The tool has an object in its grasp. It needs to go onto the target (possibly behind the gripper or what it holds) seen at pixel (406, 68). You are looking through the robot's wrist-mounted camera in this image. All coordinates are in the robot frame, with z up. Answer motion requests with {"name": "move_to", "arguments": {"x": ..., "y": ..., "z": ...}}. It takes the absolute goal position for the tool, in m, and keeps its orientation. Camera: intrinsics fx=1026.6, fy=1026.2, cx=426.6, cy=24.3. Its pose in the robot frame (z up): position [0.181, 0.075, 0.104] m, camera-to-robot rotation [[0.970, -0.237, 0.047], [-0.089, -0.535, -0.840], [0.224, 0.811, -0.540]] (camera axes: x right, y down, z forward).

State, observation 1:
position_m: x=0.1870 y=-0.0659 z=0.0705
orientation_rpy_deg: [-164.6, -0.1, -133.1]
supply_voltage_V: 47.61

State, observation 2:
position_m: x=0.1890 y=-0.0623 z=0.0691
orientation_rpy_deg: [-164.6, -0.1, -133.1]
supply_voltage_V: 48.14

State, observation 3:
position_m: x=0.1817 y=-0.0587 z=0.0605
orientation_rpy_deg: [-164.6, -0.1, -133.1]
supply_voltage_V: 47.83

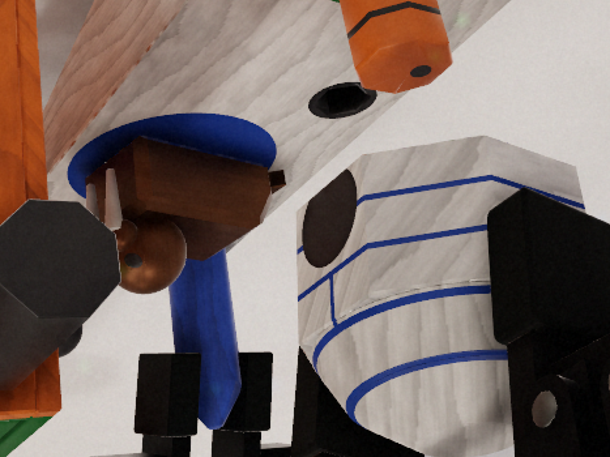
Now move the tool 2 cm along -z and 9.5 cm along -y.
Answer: {"name": "move_to", "arguments": {"x": 0.1817, "y": -0.1537, "z": 0.0405}}

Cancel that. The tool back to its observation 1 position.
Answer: {"name": "move_to", "arguments": {"x": 0.1870, "y": -0.0659, "z": 0.0705}}

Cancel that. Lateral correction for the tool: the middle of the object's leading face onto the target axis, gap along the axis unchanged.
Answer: {"name": "move_to", "arguments": {"x": 0.1819, "y": -0.0609, "z": 0.0605}}
